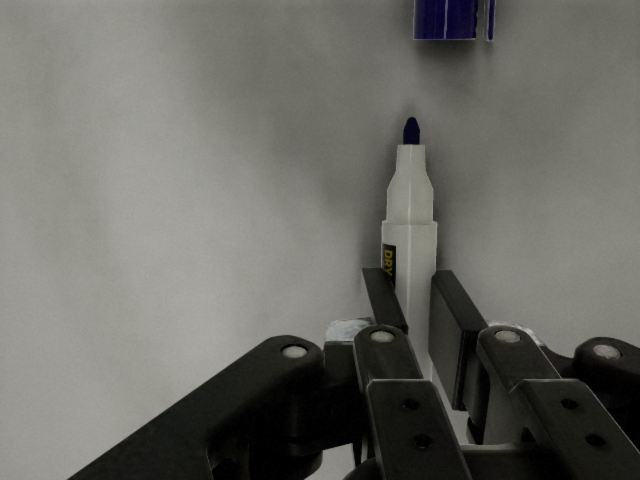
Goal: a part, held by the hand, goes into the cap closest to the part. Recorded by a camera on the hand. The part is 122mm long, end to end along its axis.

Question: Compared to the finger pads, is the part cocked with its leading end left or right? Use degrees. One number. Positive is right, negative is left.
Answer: -1
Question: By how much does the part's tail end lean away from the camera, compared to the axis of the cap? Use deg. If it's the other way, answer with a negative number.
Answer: -10
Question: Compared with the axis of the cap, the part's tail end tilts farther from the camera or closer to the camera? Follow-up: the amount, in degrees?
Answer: 10 degrees closer
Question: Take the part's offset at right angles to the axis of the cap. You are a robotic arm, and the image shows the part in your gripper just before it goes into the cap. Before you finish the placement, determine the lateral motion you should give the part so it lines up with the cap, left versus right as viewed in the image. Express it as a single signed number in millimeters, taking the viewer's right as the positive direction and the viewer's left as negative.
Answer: +7.4 mm
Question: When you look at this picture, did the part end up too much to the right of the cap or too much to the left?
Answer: left
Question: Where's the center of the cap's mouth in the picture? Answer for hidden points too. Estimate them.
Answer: (444, 39)
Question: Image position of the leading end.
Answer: (412, 116)
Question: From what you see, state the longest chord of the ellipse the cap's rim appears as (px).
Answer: 53
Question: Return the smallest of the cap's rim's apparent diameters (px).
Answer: 0
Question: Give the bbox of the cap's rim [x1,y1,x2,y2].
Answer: [417, 39, 470, 40]
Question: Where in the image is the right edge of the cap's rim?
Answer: (470, 39)
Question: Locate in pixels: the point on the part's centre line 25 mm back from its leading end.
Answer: (409, 209)
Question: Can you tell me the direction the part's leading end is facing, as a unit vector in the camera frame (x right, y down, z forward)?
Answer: [0.00, -0.99, -0.15]
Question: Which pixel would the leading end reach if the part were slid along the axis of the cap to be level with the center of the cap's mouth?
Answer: (414, 40)
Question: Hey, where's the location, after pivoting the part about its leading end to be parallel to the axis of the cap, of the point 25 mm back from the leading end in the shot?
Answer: (408, 206)
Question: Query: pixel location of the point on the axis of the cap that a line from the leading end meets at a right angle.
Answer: (440, 117)
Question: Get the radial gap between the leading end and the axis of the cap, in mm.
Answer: 7.6
